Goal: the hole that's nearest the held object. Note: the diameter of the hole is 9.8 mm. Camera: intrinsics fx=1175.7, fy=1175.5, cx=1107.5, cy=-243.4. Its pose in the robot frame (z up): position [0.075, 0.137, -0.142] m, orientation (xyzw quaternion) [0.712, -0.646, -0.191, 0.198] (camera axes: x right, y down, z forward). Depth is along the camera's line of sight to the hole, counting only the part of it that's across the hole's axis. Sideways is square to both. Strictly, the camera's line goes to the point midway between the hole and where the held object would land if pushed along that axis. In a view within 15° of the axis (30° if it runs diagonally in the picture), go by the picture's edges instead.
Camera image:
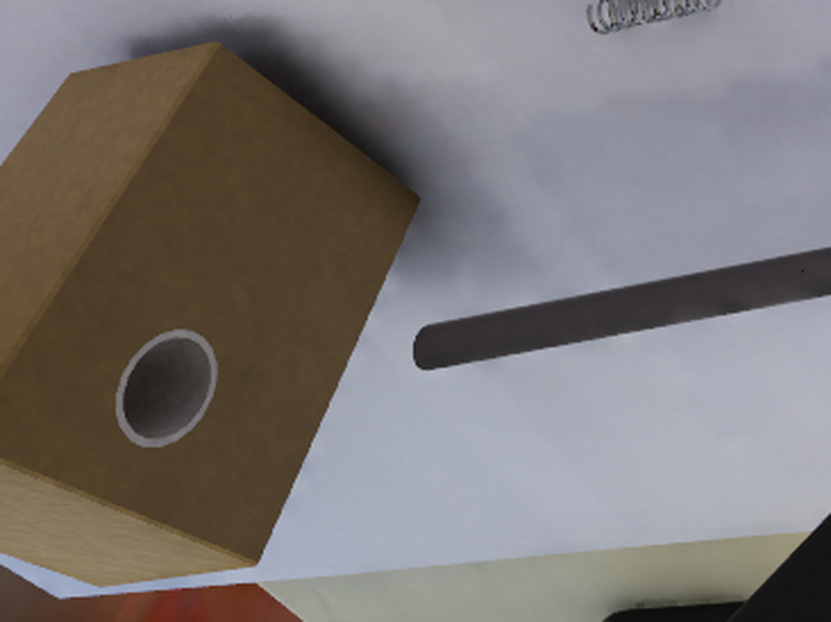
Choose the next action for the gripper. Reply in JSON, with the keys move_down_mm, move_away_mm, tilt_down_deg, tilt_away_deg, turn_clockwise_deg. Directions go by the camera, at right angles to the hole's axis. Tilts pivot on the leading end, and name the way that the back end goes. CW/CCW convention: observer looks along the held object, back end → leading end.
{"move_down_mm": -0.3, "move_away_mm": 1.6, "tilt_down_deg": 1, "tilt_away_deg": 0, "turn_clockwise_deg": 0}
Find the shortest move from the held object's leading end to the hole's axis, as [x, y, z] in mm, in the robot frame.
[-1.0, -0.4, -1.2]
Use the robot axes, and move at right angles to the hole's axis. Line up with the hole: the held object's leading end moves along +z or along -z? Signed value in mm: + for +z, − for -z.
-1
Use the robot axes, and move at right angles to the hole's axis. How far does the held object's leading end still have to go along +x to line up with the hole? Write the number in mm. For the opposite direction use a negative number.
-1
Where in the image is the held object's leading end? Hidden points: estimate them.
(428, 347)
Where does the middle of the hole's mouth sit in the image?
(168, 387)
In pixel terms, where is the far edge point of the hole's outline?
(210, 380)
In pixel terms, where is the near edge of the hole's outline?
(123, 394)
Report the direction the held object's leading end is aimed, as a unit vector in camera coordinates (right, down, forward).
[-0.96, 0.24, 0.14]
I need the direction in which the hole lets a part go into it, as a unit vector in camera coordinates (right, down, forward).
[-0.96, 0.22, 0.16]
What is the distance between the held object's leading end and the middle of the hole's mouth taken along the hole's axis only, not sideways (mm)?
34
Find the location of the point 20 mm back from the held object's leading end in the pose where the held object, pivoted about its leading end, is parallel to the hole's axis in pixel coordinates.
(603, 318)
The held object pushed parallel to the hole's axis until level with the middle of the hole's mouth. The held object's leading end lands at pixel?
(153, 392)
